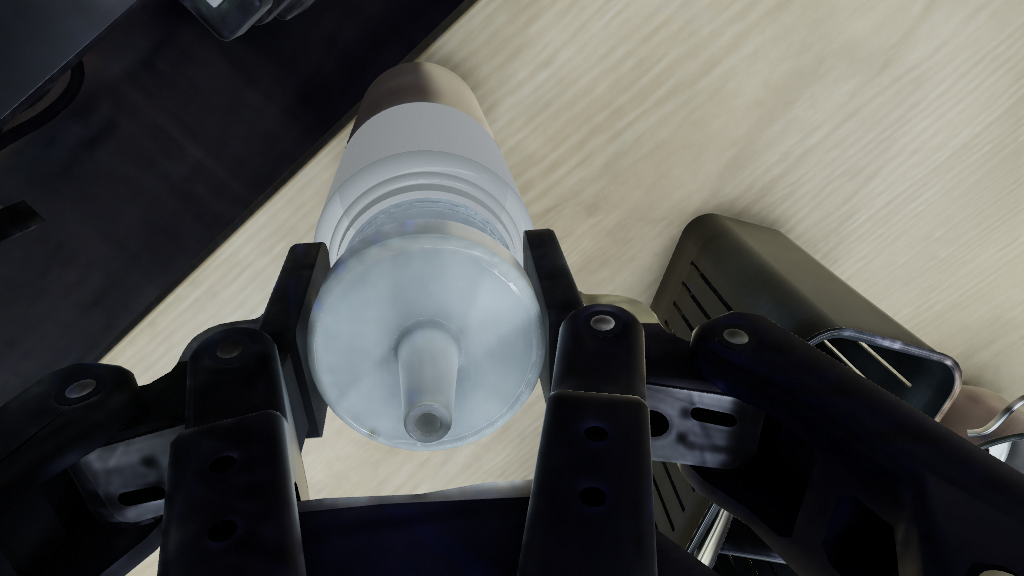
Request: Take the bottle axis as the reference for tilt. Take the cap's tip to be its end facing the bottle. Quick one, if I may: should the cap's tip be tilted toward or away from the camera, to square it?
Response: Toward
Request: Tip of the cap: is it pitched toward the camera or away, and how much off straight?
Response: Away, 7°
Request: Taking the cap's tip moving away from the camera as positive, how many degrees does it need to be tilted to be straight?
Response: -7°
